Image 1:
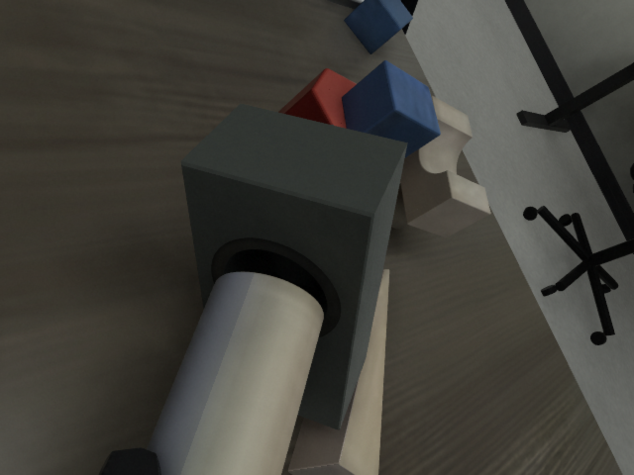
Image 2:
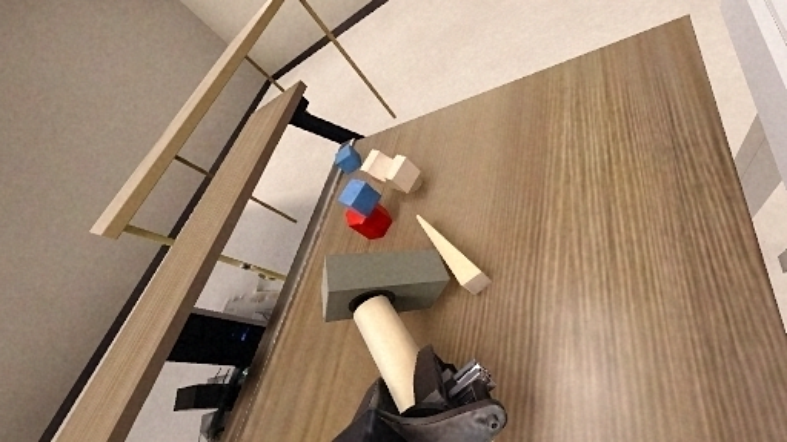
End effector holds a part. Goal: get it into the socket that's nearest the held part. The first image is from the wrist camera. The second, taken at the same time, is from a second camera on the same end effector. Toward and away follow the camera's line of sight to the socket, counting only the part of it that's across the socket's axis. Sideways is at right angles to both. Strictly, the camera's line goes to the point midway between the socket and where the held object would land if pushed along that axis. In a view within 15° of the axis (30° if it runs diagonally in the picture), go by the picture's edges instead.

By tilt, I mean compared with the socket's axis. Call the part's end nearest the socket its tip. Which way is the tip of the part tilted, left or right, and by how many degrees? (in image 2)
Left, 16 degrees
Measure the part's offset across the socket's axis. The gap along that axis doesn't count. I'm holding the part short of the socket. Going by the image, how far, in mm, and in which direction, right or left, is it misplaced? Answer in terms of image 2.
2 mm, left
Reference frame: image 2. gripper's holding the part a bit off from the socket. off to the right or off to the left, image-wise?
to the left
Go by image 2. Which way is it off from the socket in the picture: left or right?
Left
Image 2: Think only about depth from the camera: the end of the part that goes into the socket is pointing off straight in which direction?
Away from the camera
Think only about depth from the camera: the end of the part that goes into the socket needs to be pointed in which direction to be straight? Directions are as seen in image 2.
Toward the camera
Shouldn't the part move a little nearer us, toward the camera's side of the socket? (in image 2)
No
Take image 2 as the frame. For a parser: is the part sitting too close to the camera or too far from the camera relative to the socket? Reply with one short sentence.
It is too close to the camera.
